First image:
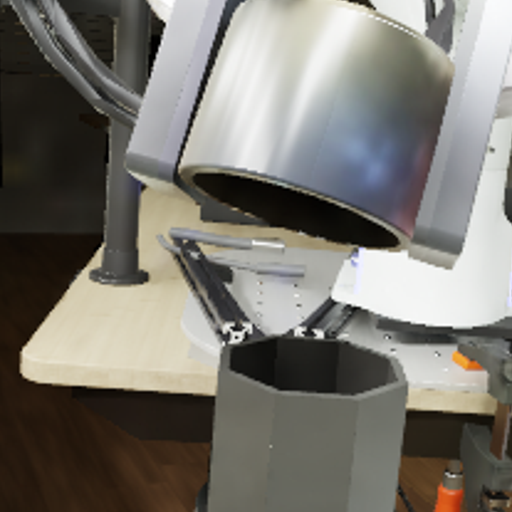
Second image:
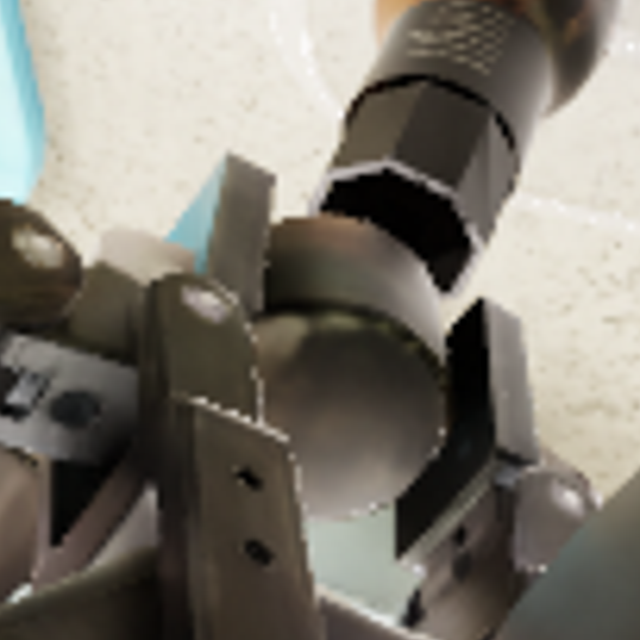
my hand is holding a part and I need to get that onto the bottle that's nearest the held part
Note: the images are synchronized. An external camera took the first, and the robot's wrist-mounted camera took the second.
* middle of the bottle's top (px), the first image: (312, 363)
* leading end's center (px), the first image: (294, 214)
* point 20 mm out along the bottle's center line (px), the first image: (325, 226)
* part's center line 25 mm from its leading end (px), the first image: (346, 46)
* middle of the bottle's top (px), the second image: (391, 237)
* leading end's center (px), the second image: (317, 322)
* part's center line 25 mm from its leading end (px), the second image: (316, 422)
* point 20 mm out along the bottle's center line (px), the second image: (351, 324)
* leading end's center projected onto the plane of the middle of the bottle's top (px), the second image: (362, 229)
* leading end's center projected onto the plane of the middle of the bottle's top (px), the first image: (281, 363)
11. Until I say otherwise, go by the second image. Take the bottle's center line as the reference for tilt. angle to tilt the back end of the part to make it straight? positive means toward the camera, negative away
-18°
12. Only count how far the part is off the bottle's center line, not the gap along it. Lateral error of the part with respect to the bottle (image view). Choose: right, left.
Left
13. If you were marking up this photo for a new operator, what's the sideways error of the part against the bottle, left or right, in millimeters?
Left, 4.4 mm
